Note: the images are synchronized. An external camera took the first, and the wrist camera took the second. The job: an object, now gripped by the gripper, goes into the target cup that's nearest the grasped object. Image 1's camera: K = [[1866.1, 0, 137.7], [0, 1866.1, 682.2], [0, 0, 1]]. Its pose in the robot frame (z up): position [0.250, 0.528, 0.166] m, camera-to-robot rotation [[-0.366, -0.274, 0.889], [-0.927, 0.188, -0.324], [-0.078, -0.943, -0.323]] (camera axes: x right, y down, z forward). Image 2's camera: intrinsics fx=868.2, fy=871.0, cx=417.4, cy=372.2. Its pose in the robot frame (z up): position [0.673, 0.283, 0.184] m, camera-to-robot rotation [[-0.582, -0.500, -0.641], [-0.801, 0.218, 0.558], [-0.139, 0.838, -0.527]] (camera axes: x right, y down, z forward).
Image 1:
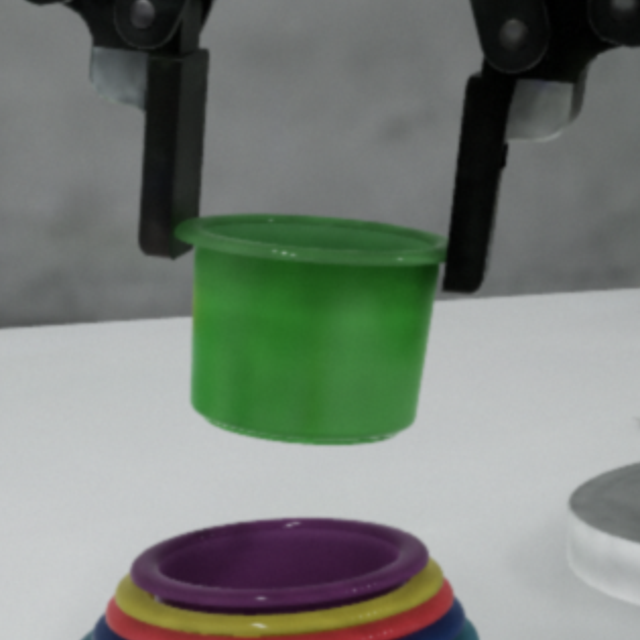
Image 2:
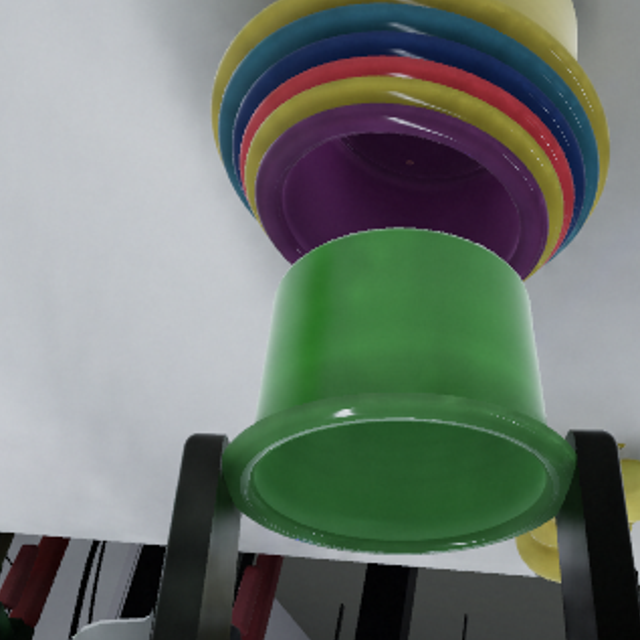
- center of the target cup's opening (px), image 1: (277, 552)
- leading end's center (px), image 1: (301, 421)
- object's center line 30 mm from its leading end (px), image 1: (315, 268)
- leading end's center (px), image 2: (402, 303)
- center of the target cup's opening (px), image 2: (398, 229)
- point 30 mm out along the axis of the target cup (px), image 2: (374, 353)
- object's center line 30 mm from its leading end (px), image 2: (400, 455)
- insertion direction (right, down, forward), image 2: [0.14, -0.84, 0.53]
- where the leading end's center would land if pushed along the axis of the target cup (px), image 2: (421, 201)
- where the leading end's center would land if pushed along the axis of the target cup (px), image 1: (307, 540)
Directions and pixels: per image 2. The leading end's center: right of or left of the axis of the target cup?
right
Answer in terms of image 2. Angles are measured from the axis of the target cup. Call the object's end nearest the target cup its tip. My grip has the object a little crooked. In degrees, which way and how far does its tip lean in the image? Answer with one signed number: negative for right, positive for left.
8°
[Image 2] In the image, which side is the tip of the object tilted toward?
Left
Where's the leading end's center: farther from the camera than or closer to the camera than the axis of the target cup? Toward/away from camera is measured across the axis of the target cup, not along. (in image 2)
closer
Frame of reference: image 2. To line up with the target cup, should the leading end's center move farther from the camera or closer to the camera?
farther
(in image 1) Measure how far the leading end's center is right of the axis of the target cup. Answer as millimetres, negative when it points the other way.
+6.0
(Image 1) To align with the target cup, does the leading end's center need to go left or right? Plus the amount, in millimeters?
left, 6.0 mm
